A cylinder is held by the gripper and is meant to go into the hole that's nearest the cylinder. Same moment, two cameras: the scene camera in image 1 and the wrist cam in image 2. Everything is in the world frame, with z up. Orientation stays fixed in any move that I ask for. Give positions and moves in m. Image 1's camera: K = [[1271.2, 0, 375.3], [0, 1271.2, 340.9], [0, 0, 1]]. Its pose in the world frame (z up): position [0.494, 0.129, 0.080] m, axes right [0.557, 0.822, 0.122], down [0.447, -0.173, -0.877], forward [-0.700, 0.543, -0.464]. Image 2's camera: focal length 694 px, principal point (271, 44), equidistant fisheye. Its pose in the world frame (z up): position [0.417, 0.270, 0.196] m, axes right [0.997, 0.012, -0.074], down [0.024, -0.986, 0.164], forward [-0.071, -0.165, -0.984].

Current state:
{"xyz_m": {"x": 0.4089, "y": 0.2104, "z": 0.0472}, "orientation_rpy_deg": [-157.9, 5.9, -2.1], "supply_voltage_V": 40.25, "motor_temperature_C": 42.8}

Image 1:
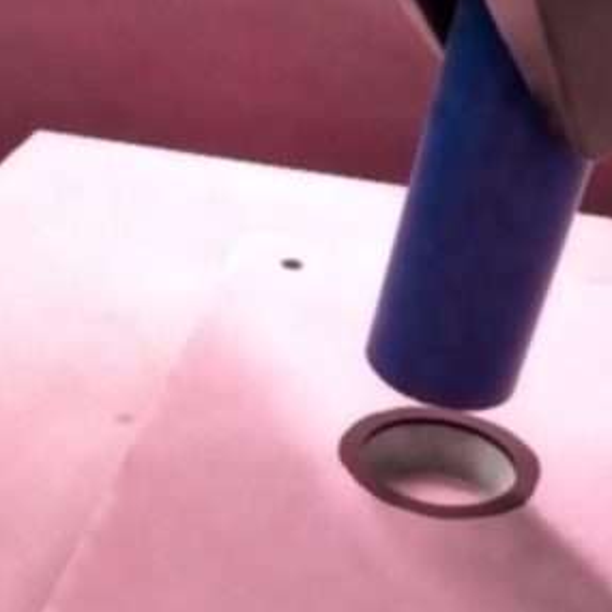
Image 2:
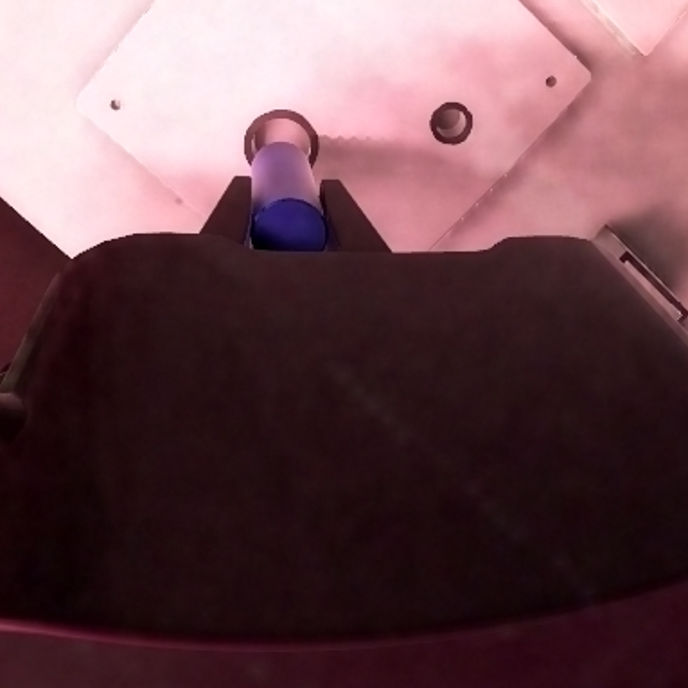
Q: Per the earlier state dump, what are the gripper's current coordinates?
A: {"x": 0.4089, "y": 0.2104, "z": 0.0472}
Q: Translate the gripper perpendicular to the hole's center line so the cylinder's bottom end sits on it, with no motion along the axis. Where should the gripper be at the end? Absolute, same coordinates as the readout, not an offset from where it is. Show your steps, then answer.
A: Now at {"x": 0.4089, "y": 0.2104, "z": 0.0472}
Move by {"x": -0.0006, "y": 0.0026, "z": 0.0000}
x: 0.4089 - 0.0006 = 0.4083
y: 0.2104 + 0.0026 = 0.2130
z: 0.0472 + 0.0000 = 0.0472
Answer: {"x": 0.4083, "y": 0.2130, "z": 0.0472}
